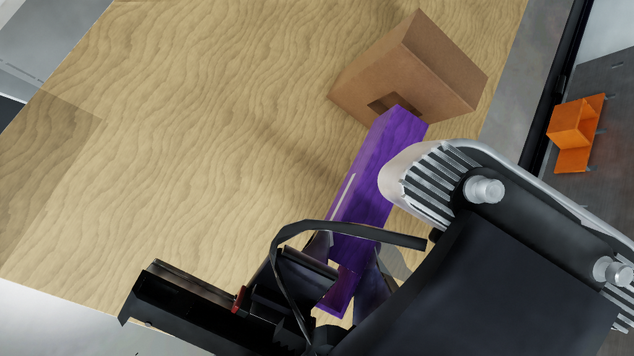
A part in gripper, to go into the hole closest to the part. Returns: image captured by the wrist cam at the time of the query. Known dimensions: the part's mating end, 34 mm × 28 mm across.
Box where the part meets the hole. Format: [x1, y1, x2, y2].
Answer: [300, 60, 520, 280]
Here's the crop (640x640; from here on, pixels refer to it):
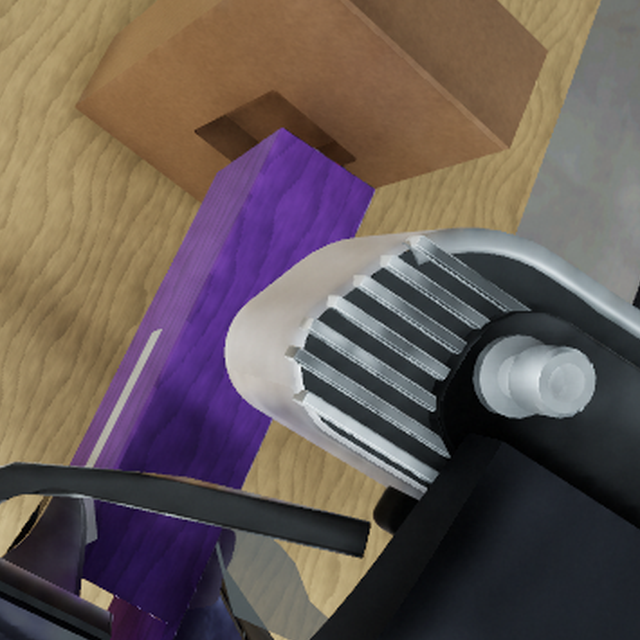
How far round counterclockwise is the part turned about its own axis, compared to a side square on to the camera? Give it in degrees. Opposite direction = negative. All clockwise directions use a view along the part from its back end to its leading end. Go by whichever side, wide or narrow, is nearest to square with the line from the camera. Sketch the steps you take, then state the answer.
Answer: Across its leading end, its midline runs from (247, 149) to (336, 208)
Square to the camera, that would run from (241, 157) to (345, 201)
So it's rolled about 20° clockwise
Answer: -20
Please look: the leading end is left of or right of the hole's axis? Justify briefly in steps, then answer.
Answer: Leading end at (292, 179), hole at (271, 144)
Gap along the axis ≈ 11.6 mm
Pushed straight in, it lands at (309, 142)
Its miss has a component of 33.9 px right
Scale that way ≈ 3.88 px/mm
Offset = 33.9 / 3.88 = 8.7 mm
Answer: Right
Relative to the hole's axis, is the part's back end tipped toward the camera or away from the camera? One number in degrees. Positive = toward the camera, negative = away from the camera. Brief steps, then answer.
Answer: If it were straight, the part would be seen about 59° from end-on
It's seen about 60° from end-on
Its back end leans 60 - 59 = 1° away from the camera, so its leading end points toward the camera
Answer: -1
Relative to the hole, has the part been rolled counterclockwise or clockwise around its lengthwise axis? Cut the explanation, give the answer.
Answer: Counterclockwise
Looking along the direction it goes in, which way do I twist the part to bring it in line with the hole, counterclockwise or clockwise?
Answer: Twist it 9° clockwise.
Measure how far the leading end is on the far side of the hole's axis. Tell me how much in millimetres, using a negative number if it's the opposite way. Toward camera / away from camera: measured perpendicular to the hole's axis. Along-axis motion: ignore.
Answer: -7.6
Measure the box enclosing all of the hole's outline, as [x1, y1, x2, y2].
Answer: [192, 89, 358, 191]
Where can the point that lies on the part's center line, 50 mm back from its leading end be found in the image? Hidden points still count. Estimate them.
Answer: (211, 348)
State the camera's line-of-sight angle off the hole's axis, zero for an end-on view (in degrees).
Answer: 58°
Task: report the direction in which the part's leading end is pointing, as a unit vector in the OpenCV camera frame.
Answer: [0.46, -0.86, 0.24]
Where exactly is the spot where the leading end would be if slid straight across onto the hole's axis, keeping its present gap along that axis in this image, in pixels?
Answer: (254, 179)
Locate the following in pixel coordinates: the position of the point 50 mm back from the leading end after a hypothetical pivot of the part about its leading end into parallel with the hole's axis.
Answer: (213, 348)
